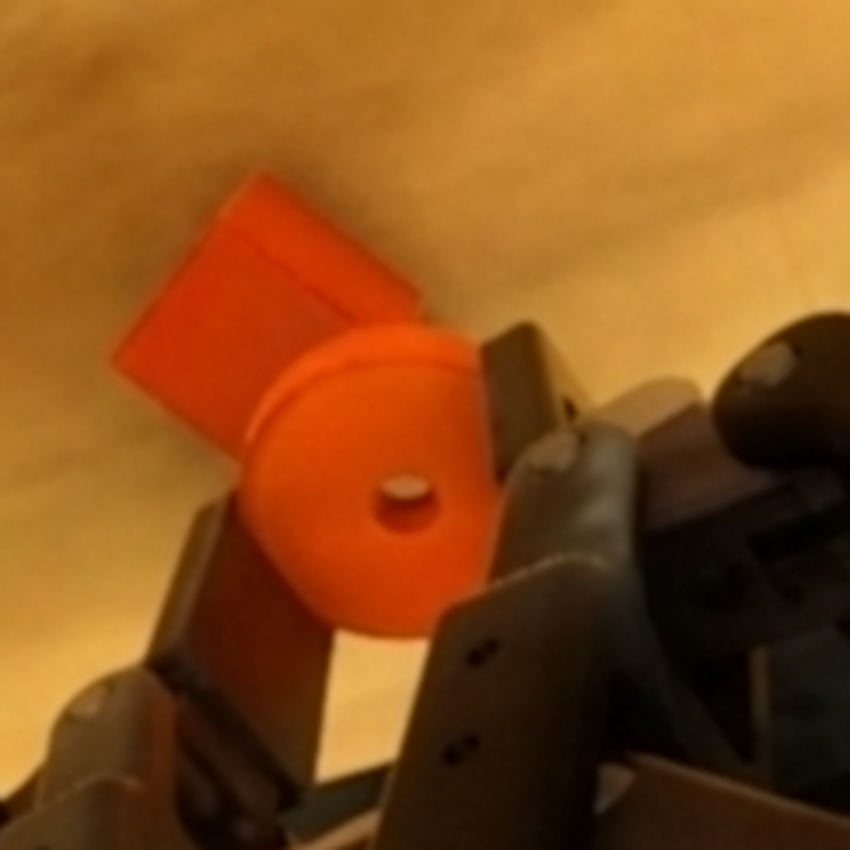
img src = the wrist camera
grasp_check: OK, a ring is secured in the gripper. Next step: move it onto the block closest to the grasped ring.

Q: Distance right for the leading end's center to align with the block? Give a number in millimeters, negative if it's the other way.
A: -22
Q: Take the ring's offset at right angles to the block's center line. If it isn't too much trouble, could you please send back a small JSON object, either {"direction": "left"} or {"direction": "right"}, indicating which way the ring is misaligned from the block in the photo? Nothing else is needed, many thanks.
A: {"direction": "right"}
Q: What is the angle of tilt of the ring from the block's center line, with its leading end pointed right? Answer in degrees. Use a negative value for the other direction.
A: -4
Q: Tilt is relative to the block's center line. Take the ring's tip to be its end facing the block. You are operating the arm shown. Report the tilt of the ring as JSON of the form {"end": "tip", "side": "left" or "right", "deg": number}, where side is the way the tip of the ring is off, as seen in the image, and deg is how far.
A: {"end": "tip", "side": "left", "deg": 4}
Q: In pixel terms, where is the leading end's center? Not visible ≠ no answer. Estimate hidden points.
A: (402, 469)
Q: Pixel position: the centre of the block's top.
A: (254, 364)
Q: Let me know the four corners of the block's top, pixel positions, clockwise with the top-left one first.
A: (218, 214), (411, 362), (288, 504), (103, 364)
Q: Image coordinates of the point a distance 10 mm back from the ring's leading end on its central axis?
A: (401, 507)
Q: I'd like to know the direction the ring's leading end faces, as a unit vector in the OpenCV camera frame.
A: [0.03, -0.18, 0.98]
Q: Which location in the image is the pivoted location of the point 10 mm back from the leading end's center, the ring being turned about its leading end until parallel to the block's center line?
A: (394, 506)
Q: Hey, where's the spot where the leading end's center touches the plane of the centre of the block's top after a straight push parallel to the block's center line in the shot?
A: (417, 388)
